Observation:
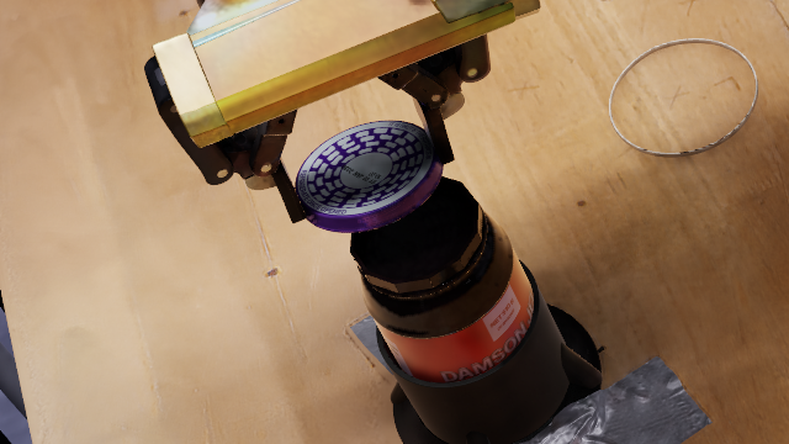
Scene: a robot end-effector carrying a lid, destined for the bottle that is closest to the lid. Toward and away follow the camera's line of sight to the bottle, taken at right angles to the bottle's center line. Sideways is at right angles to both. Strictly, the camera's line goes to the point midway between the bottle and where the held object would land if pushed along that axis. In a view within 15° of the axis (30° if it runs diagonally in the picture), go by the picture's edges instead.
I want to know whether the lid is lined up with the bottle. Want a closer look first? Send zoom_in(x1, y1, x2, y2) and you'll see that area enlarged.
zoom_in(210, 30, 550, 370)
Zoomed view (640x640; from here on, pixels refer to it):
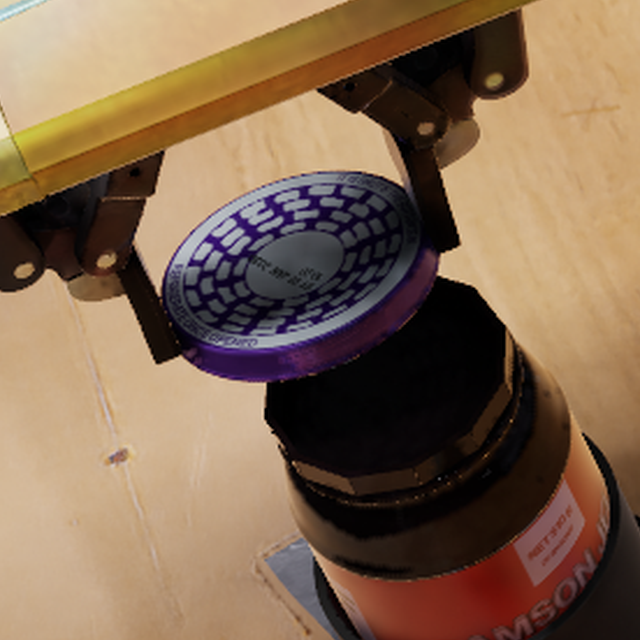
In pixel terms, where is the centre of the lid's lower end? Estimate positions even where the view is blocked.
x=303, y=287
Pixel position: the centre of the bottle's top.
x=384, y=372
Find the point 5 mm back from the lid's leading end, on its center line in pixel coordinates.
x=297, y=271
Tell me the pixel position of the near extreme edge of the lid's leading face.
x=344, y=364
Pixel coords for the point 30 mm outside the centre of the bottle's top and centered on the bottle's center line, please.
x=345, y=294
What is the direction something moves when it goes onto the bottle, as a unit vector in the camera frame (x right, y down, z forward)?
[0.30, 0.59, 0.74]
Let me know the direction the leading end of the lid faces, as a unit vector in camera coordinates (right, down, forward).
[0.28, 0.74, 0.61]
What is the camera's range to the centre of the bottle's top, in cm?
91.0 cm
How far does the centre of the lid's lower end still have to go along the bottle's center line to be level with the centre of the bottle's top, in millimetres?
11.6 mm
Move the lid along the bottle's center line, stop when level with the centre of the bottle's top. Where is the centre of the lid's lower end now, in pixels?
x=318, y=316
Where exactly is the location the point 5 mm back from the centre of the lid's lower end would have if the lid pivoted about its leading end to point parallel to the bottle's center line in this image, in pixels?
x=297, y=274
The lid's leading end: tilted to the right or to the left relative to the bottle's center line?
left
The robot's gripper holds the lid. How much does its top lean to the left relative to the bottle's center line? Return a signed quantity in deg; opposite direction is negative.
-5
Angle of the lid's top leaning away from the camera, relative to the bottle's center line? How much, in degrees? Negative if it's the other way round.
10
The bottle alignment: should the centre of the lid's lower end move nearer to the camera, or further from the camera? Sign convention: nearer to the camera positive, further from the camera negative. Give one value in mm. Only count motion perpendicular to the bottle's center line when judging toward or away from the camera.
25.2
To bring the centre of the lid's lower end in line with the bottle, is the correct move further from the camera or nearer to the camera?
nearer
